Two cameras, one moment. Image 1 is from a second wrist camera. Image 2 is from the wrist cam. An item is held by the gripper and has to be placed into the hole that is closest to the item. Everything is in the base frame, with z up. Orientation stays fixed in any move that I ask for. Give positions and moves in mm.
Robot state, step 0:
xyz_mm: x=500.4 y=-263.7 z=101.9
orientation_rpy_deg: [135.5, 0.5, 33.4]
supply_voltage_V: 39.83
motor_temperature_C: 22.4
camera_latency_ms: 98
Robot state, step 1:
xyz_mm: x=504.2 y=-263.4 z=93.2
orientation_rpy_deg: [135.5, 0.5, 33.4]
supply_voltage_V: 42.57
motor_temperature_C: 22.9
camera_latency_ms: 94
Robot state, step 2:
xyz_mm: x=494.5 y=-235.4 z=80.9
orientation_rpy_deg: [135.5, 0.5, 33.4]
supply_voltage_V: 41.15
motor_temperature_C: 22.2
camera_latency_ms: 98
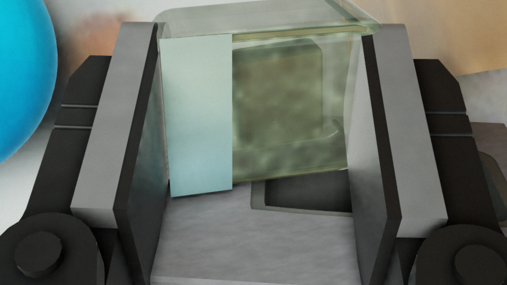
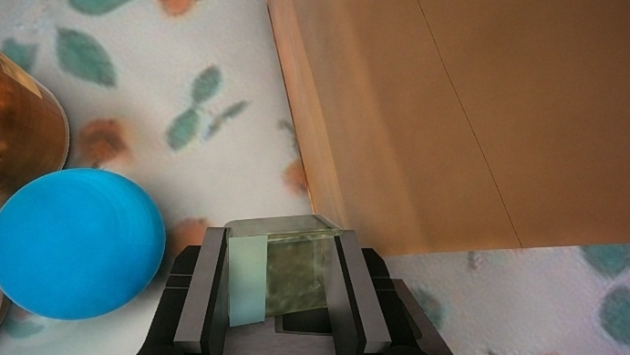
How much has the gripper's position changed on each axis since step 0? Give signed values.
x=-5.9 y=28.3 z=-21.0
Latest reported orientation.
[135.5, 0.5, 33.4]
